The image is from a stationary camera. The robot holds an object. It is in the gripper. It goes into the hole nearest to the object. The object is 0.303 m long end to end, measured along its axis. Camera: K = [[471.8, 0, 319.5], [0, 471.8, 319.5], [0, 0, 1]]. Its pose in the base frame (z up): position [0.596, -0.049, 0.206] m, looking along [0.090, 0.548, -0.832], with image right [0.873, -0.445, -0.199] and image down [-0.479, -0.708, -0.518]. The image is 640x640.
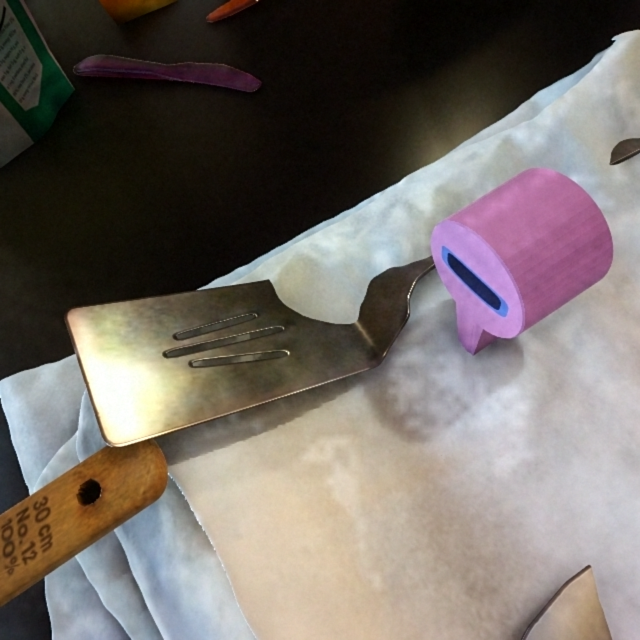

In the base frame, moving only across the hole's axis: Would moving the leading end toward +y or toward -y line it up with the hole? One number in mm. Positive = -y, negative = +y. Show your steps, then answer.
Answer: Move toward the bottom of the picture ≈ 6.8 mm, along [0.06, -0.88, -0.47]
Move further from the camera ≈ -7.9 mm, along [-0.03, 0.47, -0.88]
y: 6.8 × -0.88 + -7.9 × 0.47 = -9.7 mm
Answer: +9.7
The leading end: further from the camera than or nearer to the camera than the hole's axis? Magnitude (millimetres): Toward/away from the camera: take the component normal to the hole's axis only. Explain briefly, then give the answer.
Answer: Leading end at x=159, y=454, hole at x=472, y=281
Gap along the axis ≈ 102.6 mm
Pushed straight in, it lands at x=450, y=269
Its miss has a component of 11.2 px further from the camera
Scale that way ≈ 1.41 px/mm
Offset = 11.2 / 1.41 = 7.9 mm
Answer: further, 7.9 mm
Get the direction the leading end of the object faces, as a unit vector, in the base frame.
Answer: [1.00, 0.07, 0.03]
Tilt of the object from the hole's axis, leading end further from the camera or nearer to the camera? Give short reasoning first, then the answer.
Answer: Leading end at x=159, y=454
30 mm back along its center line: x=65, y=516
If it were straight, that would be at x=63, y=515
The difference has a component of 1.6 px further from the camera
At about 1.97 px/mm, that's 1.6 / 1.97 = 0.8 mm
Its back end leans asin(0.8 / 30) = 2° that way, so its leading end points nearer to the camera
Answer: nearer
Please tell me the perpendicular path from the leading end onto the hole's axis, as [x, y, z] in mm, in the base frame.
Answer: [0.7, -9.7, 3.8]
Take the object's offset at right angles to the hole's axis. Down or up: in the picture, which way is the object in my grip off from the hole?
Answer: up
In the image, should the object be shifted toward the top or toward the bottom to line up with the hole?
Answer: Toward the bottom
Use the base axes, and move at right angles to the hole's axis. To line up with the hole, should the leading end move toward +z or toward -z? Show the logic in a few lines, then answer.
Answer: Move toward the bottom of the picture ≈ 6.8 mm, along [0.06, -0.88, -0.47]
Move further from the camera ≈ -7.9 mm, along [-0.03, 0.47, -0.88]
z: 6.8 × -0.47 + -7.9 × -0.88 = 3.8 mm
Answer: +z
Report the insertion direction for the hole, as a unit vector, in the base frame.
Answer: [1.00, 0.07, 0.00]
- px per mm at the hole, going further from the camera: 1.5
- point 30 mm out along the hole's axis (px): x=388, y=335
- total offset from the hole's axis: 10.4 mm
